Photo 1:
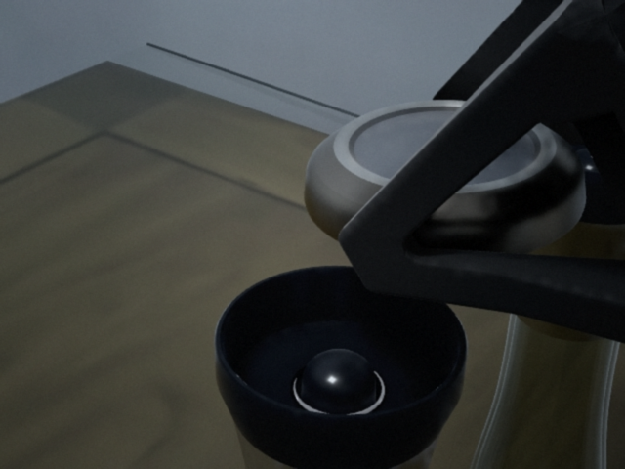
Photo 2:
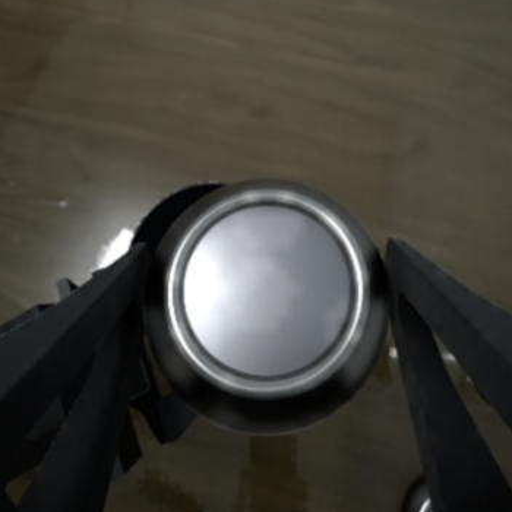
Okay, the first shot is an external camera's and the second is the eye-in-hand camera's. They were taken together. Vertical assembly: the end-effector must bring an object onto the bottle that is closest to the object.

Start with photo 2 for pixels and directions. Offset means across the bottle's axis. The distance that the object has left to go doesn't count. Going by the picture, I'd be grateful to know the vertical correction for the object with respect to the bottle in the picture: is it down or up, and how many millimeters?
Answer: Up, 15.7 mm
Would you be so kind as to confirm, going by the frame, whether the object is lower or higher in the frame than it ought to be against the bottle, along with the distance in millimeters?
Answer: Lower, 15.7 mm
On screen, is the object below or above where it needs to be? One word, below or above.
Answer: below
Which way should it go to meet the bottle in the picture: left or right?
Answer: Left
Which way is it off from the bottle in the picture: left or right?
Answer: Right
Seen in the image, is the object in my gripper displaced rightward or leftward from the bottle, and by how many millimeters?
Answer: Rightward, 21.5 mm
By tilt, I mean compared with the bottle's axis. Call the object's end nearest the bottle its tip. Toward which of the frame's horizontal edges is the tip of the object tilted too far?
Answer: Toward the bottom edge
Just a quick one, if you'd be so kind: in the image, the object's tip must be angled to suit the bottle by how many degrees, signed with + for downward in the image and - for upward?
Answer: -4.5°
